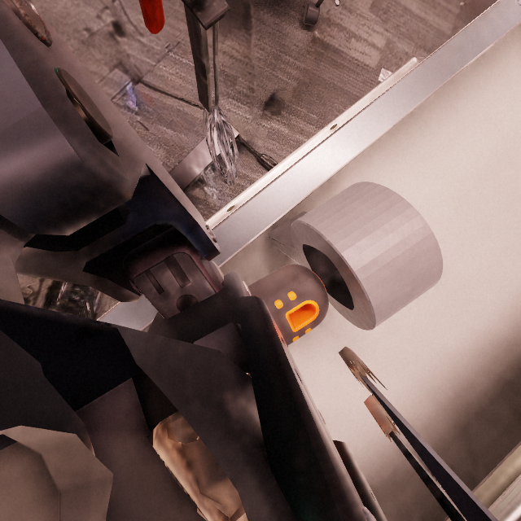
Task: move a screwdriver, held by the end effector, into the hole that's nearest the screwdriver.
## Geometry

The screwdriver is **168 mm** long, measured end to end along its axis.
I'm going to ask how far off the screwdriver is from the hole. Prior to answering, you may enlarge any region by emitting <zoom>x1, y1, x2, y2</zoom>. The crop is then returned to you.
<zoom>250, 210, 370, 330</zoom>
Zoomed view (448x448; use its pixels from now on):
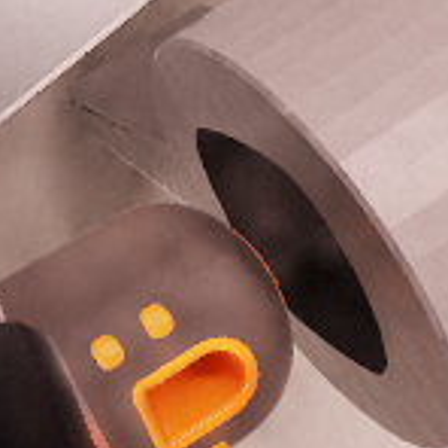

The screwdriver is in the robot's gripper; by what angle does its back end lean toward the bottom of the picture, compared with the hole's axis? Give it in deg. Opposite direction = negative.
-1

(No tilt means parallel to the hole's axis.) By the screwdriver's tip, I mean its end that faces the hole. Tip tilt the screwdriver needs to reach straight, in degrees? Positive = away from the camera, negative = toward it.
-7°

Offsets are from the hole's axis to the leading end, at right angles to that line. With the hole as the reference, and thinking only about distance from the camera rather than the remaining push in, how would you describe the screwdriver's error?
Further from the camera than the target
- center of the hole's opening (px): (284, 246)
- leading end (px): (257, 271)
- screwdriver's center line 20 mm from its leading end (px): (130, 353)
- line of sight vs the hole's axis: 74°
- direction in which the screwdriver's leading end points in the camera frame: [0.85, -0.49, 0.21]
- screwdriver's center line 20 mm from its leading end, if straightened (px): (129, 357)
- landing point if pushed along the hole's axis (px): (281, 254)
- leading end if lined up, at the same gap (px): (259, 263)
